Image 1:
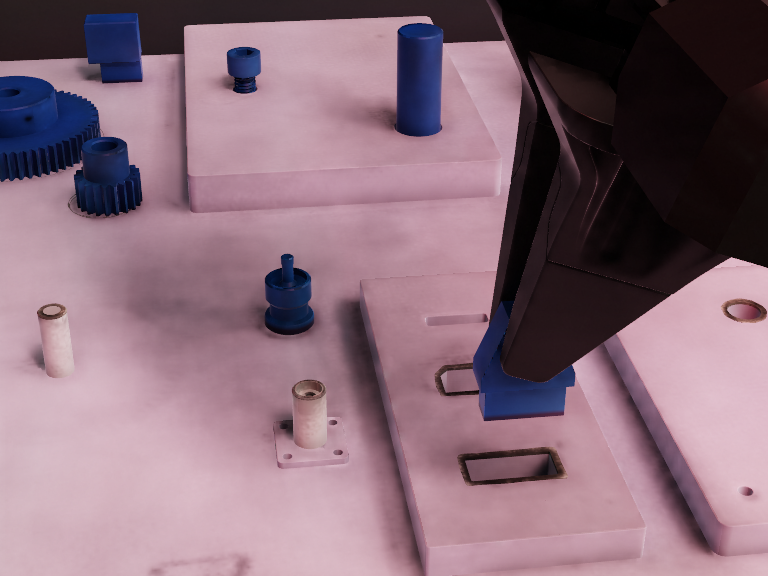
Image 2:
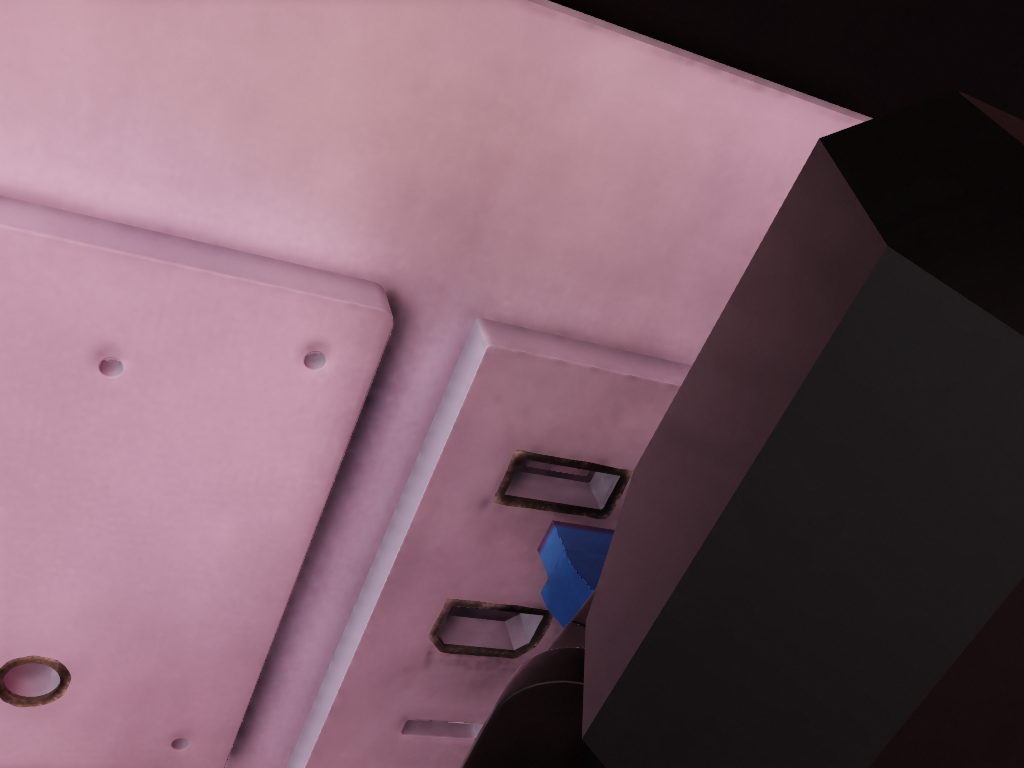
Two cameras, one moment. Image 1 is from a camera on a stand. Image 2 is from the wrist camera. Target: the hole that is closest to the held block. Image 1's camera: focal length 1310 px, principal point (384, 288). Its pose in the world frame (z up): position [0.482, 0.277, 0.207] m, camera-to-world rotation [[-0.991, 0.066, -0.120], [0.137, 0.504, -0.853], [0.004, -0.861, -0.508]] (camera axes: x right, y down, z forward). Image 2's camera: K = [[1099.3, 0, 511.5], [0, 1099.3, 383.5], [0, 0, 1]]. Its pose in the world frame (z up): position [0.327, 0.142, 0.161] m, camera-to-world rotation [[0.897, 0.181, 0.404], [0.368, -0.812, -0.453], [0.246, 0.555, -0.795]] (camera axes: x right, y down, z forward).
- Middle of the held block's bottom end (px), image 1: (521, 410)
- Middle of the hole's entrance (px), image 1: (511, 466)
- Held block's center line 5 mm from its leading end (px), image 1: (522, 391)
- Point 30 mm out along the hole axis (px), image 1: (518, 359)
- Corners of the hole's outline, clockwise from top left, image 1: (463, 458), (549, 451), (559, 474), (471, 481)
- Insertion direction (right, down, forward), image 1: [0.00, 0.86, 0.51]
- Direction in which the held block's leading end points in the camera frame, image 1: [0.00, 0.86, 0.50]
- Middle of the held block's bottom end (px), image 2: (592, 542)
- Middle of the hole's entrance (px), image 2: (563, 486)
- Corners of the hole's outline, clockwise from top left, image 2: (521, 458), (623, 475), (603, 512), (503, 497)
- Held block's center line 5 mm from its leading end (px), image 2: (602, 563)
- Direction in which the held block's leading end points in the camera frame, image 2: [-0.25, -0.56, 0.79]
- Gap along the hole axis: 17.4 mm
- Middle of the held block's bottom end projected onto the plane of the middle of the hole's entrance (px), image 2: (563, 477)
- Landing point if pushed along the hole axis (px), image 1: (516, 470)

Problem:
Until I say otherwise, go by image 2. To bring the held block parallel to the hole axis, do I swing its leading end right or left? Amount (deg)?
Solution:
0°

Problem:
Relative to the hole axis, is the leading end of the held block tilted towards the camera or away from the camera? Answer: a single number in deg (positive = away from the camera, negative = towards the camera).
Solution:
0

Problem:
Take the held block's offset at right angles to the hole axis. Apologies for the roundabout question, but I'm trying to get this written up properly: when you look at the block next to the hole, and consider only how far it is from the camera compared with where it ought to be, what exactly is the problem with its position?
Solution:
It's too close to the camera

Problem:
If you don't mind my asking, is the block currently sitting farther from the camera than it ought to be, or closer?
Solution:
closer

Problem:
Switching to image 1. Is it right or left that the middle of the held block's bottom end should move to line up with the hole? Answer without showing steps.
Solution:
Left

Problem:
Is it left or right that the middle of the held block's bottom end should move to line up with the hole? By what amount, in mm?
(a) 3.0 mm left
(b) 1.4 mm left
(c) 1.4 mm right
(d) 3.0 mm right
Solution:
b
